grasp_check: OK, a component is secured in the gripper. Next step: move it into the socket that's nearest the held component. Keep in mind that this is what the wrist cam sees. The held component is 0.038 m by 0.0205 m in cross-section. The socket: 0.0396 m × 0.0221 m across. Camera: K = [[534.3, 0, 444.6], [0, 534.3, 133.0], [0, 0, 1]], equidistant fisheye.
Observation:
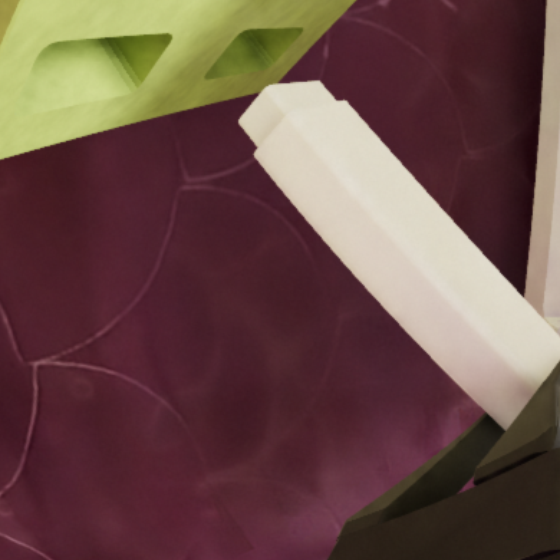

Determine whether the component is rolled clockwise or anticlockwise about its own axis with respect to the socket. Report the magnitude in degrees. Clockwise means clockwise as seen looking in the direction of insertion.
clockwise, 2 degrees

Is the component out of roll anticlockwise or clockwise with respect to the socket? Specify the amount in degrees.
clockwise, 2 degrees

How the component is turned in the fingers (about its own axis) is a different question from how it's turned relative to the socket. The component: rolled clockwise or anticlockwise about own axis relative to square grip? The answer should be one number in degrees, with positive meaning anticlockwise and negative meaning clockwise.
-3

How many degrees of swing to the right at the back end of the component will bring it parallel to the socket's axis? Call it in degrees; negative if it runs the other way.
-1

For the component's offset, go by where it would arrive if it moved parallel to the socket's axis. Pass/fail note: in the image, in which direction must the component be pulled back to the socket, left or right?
Right

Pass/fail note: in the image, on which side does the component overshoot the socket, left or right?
Left

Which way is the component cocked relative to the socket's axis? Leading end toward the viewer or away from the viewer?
away

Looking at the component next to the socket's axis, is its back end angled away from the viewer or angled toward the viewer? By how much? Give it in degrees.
toward, 4 degrees
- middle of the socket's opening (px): (256, 51)
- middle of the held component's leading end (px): (281, 100)
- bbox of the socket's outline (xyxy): [200, 27, 307, 81]
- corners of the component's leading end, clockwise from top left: (267, 84), (321, 80), (292, 112), (235, 123)
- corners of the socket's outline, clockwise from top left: (242, 29), (307, 27), (268, 69), (200, 81)
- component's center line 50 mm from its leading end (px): (385, 221)
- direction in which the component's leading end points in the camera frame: [-0.67, -0.74, 0.07]
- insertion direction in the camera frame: [-0.65, -0.76, 0.01]
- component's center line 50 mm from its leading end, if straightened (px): (382, 223)
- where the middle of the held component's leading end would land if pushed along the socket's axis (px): (248, 58)
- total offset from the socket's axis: 3.5 mm
